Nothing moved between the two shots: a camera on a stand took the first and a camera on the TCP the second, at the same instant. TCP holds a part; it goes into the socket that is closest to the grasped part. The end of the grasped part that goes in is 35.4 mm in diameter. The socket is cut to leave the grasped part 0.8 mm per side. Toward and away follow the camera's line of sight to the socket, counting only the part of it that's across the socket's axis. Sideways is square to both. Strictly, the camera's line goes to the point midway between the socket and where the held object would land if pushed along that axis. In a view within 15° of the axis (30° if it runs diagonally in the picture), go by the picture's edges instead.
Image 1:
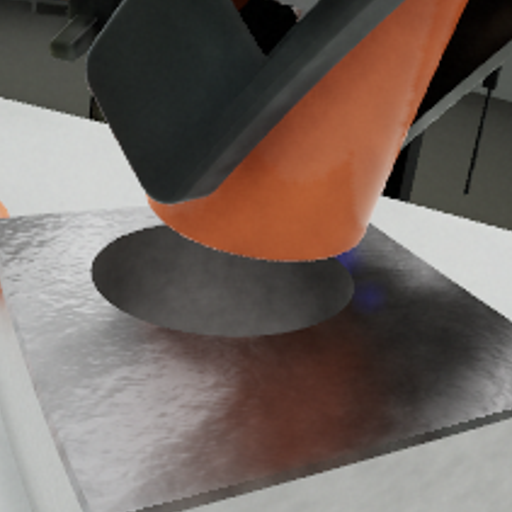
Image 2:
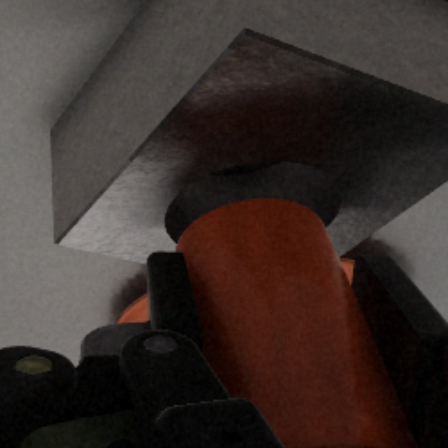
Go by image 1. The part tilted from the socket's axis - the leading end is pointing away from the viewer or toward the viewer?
away
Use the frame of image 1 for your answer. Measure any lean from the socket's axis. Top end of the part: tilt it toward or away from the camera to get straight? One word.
away
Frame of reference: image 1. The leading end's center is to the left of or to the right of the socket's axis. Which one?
right
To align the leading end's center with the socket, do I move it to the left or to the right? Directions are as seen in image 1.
left
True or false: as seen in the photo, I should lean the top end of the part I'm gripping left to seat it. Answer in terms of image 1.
True
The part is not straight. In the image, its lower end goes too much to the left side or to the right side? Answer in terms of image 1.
left
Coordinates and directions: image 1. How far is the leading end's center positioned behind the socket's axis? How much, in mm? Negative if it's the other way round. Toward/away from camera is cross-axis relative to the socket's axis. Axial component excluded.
0.2
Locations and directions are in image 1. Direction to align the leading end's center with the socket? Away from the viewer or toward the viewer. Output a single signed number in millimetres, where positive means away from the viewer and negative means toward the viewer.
-0.2
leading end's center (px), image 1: [255, 209]
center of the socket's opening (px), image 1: [222, 270]
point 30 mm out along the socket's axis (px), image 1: [251, 47]
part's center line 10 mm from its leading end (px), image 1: [271, 138]
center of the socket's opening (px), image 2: [252, 214]
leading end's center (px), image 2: [249, 244]
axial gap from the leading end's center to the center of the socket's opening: 9.0 mm
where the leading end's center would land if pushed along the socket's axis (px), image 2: [243, 207]
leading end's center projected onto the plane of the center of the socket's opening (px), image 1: [248, 272]
